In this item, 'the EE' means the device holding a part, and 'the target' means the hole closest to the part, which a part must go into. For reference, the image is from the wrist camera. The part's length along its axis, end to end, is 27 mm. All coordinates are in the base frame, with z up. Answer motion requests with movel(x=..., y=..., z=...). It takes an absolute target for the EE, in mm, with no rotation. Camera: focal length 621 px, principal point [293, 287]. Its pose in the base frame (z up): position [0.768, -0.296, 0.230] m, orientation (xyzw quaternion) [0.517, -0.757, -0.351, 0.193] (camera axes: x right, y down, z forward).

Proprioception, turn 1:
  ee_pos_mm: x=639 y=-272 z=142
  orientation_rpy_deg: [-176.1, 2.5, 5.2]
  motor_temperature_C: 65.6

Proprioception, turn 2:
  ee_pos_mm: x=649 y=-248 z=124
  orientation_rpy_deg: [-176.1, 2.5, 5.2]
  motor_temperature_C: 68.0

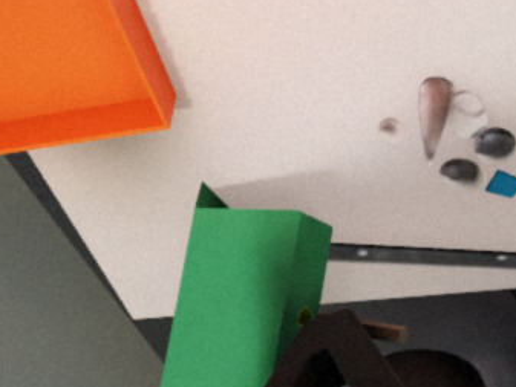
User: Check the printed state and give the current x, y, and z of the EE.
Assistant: x=649 y=-248 z=124

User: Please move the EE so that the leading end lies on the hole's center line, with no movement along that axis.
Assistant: movel(x=646, y=-249, z=122)

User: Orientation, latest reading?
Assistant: [-176.1, 2.5, 5.2]

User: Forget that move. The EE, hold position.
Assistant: movel(x=649, y=-248, z=124)

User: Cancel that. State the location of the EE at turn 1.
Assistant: x=639 y=-272 z=142
